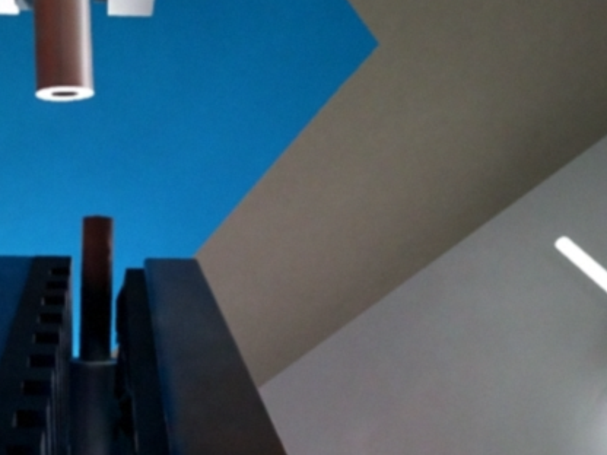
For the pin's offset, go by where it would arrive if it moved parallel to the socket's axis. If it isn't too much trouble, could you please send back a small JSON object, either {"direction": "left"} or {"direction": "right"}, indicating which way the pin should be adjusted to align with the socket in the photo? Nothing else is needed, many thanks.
{"direction": "left"}

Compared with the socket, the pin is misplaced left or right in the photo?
Right

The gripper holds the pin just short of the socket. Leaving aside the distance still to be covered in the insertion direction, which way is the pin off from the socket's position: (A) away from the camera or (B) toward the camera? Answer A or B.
B

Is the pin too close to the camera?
Yes.

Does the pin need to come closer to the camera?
No.
